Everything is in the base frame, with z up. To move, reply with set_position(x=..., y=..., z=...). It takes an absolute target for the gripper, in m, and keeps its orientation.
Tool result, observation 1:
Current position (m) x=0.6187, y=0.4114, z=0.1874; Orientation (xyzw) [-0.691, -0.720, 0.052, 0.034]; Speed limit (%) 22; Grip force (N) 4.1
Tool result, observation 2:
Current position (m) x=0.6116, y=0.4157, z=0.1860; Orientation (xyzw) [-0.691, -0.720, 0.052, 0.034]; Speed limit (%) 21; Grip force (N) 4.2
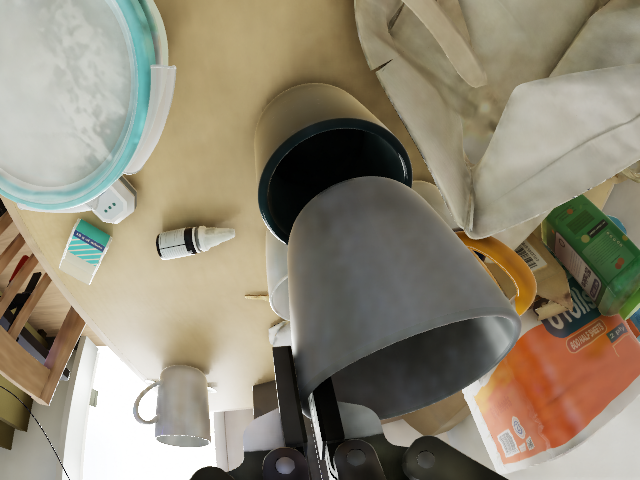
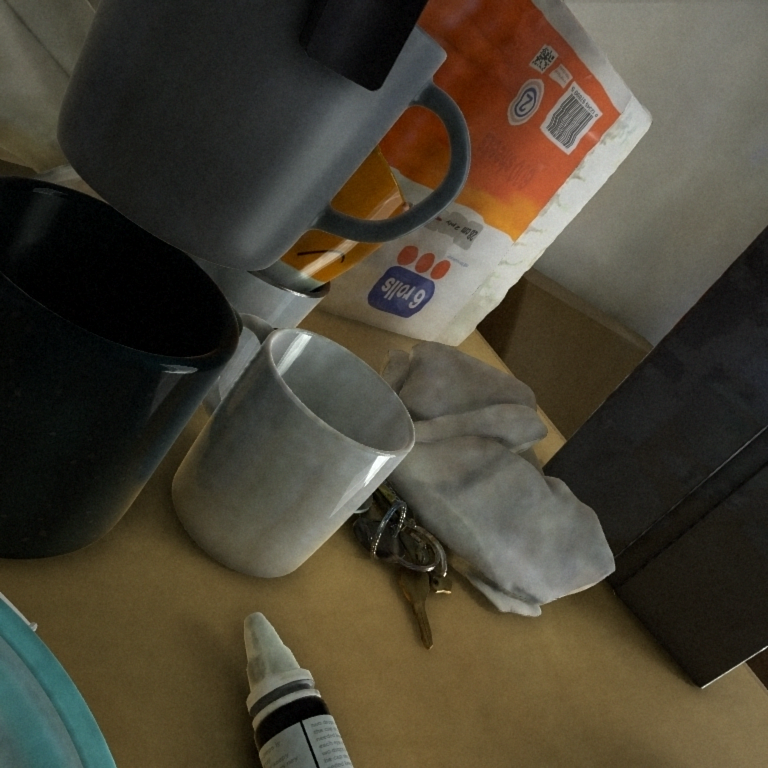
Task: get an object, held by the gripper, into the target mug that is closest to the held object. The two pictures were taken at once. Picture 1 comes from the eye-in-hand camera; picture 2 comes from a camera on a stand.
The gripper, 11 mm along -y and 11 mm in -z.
set_position(x=0.6116, y=0.4047, z=0.1750)
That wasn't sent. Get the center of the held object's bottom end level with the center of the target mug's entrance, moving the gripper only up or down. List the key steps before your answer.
Now at x=0.6116, y=0.4157, z=0.1860
Move by x=0.0000, y=0.0000, z=-0.0295
x: 0.6116 + 0.0000 = 0.6116
y: 0.4157 + 0.0000 = 0.4157
z: 0.1860 - 0.0295 = 0.1565
Answer: set_position(x=0.6116, y=0.4157, z=0.1565)
